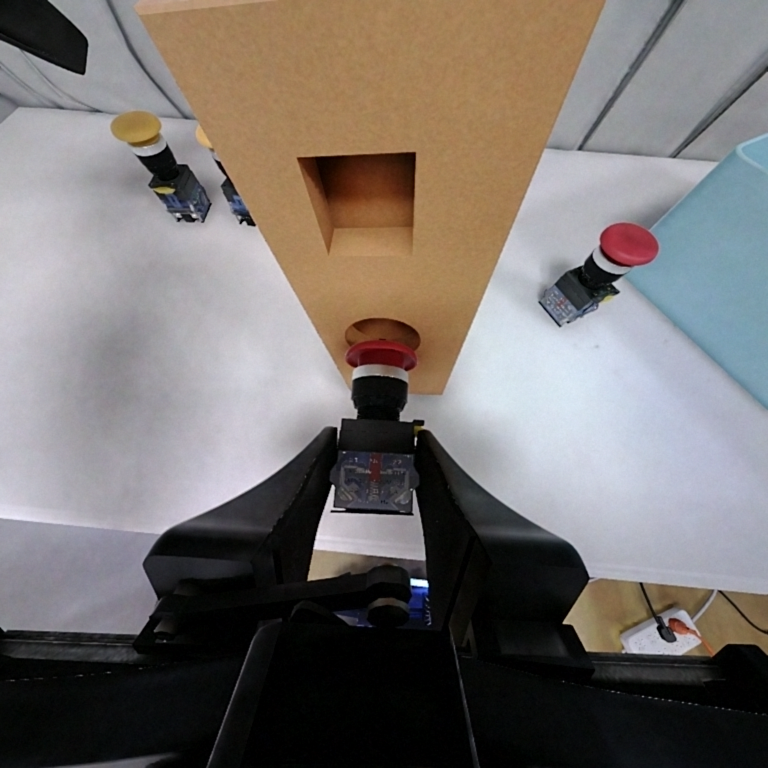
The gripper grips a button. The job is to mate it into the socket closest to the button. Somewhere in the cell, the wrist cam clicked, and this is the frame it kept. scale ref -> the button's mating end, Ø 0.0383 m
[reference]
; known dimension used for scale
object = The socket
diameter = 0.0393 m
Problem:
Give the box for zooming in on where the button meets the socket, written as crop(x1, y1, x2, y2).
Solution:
crop(190, 260, 460, 530)
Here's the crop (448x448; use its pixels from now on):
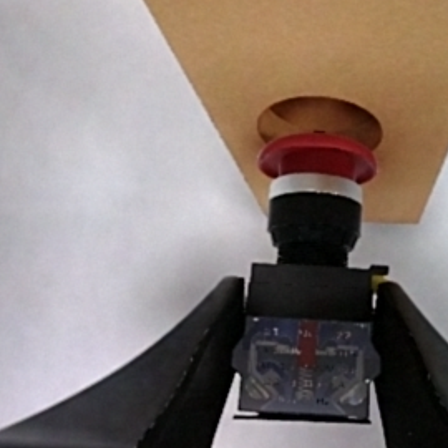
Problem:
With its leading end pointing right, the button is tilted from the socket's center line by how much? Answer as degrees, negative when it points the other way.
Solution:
-1.2
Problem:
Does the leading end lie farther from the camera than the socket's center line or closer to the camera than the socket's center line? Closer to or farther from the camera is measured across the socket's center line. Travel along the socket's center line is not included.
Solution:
farther
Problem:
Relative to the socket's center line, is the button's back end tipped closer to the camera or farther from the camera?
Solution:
farther
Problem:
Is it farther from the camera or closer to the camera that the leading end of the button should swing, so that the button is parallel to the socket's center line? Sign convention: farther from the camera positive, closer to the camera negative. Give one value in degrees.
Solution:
5.4
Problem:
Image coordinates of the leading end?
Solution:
(318, 153)
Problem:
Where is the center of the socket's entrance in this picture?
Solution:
(319, 134)
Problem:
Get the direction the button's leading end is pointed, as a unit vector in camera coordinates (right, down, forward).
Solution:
[0.05, -0.96, 0.28]
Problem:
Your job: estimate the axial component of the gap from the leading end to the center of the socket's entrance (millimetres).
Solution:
3.9 mm
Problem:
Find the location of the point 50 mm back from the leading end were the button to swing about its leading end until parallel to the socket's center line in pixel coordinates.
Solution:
(305, 311)
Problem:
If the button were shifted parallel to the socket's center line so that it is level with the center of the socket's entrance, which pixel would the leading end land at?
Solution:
(319, 142)
